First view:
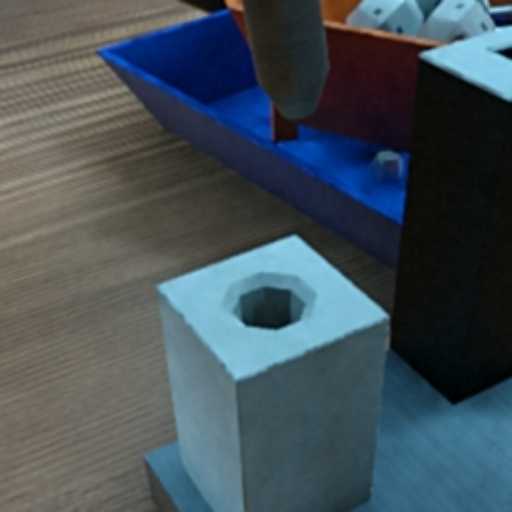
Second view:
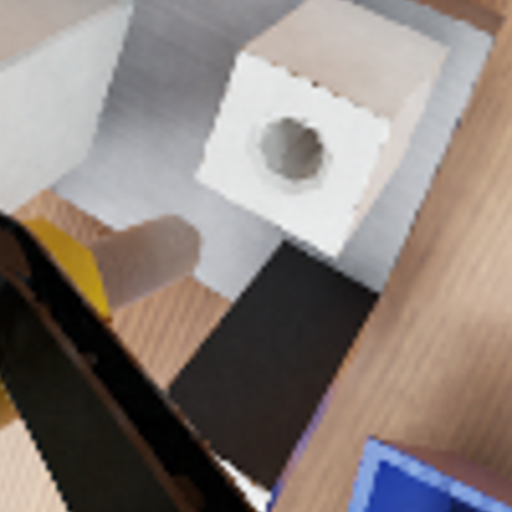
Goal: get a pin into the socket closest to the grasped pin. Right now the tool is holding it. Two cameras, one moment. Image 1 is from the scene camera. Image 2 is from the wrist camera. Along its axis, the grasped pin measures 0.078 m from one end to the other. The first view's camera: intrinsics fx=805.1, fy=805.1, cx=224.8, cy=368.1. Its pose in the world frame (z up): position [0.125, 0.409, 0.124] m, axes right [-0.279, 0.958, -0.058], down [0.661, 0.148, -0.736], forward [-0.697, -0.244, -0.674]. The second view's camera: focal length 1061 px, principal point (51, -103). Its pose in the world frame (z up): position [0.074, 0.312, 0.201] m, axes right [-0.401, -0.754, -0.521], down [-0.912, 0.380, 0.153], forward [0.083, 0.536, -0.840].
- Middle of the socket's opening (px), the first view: (269, 299)
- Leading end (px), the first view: (298, 109)
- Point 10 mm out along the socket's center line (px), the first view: (267, 239)
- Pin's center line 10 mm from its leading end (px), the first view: (286, 31)
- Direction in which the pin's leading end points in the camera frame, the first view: [0.21, 0.58, 0.79]
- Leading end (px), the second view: (188, 239)
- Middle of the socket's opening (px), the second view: (287, 152)
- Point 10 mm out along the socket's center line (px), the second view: (264, 177)
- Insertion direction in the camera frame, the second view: [0.52, -0.15, 0.84]
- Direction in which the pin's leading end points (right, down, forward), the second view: [0.53, 0.10, 0.84]
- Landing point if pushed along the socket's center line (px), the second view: (264, 161)
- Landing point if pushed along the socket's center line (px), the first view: (298, 302)
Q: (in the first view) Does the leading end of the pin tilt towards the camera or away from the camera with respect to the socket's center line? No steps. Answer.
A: Away
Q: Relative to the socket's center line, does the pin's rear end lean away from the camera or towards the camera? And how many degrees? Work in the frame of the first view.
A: Towards, 11.7°
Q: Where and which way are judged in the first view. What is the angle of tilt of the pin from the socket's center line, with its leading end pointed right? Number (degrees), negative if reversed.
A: 8.2
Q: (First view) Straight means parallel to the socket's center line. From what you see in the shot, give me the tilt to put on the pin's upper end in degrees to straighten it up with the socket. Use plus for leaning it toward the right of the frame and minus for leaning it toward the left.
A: 8.2°
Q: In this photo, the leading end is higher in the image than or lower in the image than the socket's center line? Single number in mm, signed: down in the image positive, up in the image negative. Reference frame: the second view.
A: 2
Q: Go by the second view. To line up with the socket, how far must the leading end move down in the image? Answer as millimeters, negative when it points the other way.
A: -2
